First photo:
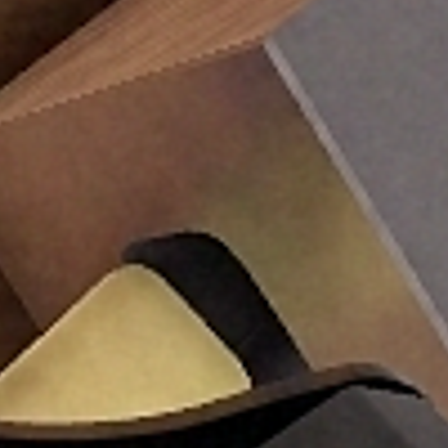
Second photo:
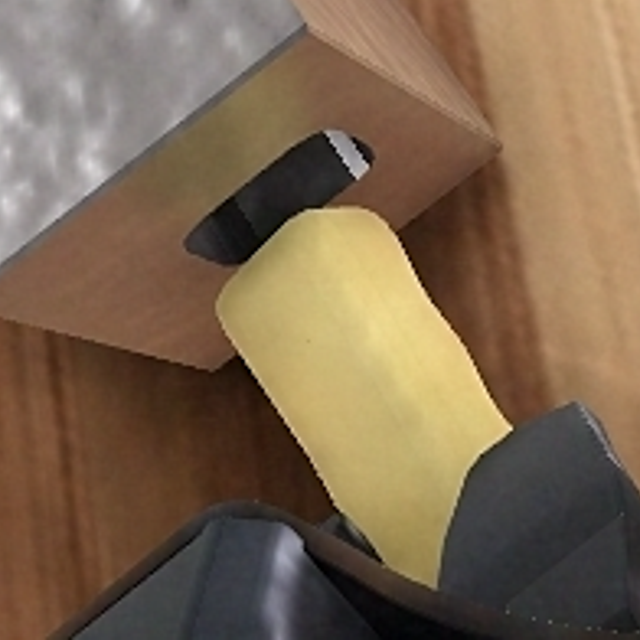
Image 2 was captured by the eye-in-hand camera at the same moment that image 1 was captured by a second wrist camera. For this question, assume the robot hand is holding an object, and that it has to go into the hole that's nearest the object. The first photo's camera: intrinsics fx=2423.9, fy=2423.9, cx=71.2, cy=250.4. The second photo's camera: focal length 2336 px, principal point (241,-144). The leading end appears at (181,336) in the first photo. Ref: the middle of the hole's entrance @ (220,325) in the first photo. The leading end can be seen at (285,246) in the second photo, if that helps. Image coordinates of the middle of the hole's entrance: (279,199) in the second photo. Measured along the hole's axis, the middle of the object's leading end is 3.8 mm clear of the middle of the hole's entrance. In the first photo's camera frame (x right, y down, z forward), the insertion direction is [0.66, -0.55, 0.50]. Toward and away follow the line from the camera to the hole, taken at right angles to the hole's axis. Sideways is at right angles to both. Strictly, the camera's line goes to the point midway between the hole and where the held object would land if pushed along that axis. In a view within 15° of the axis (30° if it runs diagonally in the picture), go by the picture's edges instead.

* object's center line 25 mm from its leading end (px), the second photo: (452,505)
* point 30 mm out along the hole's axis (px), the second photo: (474,508)
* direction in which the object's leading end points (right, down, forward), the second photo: [-0.51, -0.73, 0.46]
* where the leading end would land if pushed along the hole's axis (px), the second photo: (262,209)
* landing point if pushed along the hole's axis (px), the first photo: (214,307)
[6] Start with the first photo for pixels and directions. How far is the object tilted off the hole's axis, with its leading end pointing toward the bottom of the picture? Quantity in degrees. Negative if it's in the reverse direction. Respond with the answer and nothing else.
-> 0
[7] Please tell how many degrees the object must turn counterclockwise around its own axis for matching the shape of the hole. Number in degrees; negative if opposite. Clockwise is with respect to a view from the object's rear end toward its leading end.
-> -20
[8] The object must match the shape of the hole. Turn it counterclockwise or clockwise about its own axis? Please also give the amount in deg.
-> clockwise, 20°
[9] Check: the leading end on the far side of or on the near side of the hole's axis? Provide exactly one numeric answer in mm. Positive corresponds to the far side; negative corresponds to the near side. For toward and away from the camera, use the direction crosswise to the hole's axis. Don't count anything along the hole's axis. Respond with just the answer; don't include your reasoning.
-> -1
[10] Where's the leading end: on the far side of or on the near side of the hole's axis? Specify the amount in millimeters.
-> near side, 1 mm
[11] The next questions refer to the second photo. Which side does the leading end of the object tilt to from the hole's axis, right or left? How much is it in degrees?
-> left, 1°
